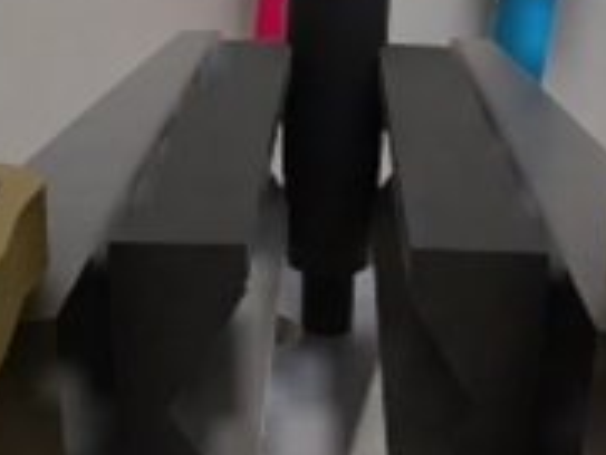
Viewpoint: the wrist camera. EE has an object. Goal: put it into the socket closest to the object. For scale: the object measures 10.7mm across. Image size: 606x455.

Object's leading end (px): [326, 326]
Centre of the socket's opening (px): [245, 326]
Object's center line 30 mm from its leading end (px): [335, 58]
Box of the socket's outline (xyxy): [189, 306, 300, 348]
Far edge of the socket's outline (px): [248, 307]
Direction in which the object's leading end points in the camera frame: [-0.06, 0.89, 0.44]
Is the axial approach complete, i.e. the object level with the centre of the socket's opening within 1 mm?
Yes
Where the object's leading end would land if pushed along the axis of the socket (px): [326, 333]
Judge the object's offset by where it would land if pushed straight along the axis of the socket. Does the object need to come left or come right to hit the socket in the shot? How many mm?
Left, 9 mm
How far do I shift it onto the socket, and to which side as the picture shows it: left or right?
9 mm to the left
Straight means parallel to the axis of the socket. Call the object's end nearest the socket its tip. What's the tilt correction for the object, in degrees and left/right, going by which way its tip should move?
5° left
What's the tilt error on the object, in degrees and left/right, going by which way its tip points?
5° right
